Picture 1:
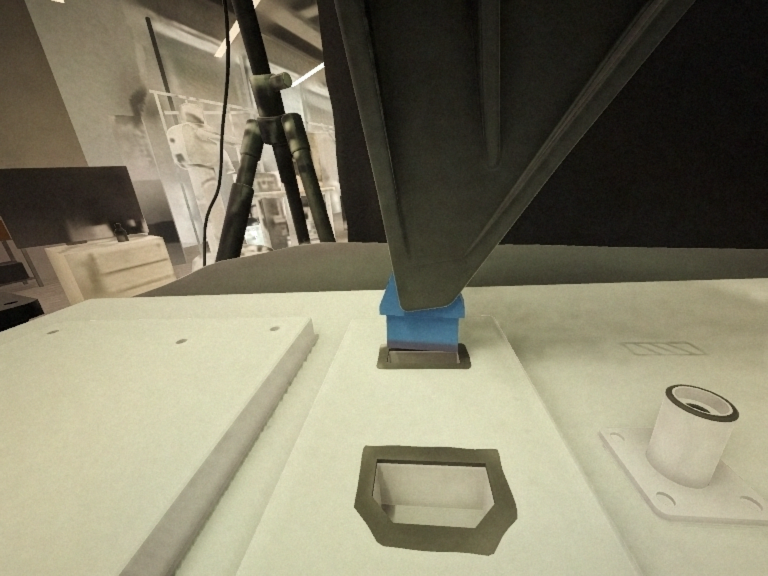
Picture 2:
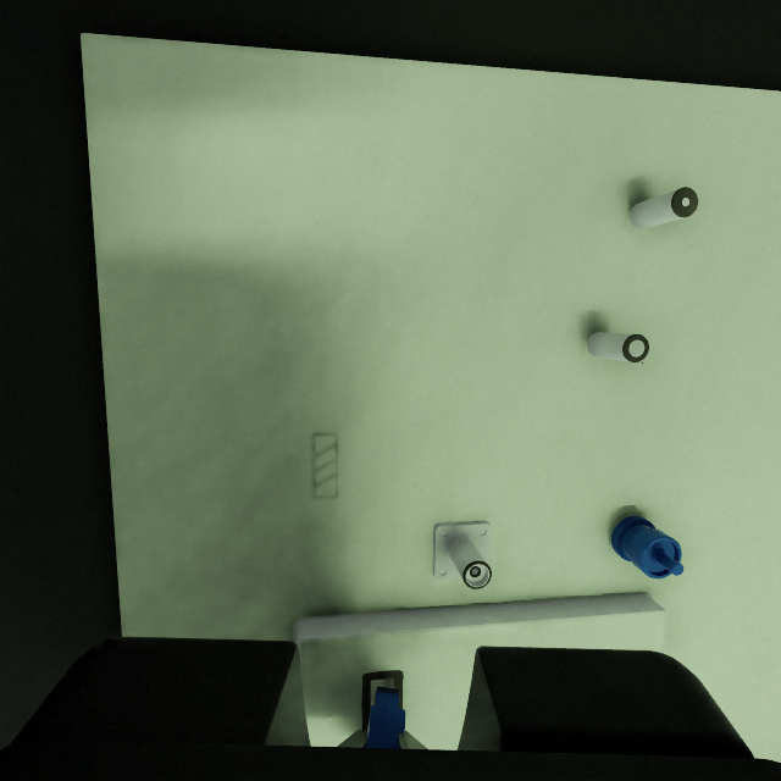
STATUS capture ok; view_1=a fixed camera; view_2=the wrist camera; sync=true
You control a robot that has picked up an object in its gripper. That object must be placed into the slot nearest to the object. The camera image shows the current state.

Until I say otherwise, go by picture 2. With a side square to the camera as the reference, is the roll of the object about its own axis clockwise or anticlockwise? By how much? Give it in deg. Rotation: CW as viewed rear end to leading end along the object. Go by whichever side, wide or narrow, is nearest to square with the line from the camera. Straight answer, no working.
6 deg clockwise

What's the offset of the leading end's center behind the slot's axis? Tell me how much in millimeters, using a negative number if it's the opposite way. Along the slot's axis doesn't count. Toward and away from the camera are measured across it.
-0.1

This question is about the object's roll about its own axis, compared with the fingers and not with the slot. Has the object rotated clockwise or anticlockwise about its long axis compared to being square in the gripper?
clockwise

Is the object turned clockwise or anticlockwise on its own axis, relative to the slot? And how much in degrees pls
8 deg clockwise

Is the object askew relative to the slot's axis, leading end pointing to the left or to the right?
right

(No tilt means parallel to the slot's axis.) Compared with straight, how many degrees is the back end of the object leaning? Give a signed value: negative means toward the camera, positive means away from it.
-3°

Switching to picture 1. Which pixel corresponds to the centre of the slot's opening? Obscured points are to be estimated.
[422, 355]

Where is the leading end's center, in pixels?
[422, 345]

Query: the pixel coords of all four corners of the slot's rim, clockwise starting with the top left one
[388, 348], [457, 347], [461, 363], [386, 363]

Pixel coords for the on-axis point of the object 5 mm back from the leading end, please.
[422, 327]

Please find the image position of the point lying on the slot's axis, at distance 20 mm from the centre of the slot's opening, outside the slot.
[420, 286]

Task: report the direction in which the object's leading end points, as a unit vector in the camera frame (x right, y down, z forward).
[0.03, 0.98, 0.20]

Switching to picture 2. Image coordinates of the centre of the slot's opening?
[382, 708]

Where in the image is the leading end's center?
[383, 716]

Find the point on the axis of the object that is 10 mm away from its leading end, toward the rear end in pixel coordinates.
[382, 743]

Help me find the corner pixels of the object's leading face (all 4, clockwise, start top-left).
[377, 686], [399, 689], [390, 745], [368, 742]

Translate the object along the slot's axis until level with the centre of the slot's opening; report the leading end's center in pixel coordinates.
[382, 708]

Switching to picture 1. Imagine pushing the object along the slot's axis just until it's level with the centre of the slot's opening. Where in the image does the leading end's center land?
[423, 355]
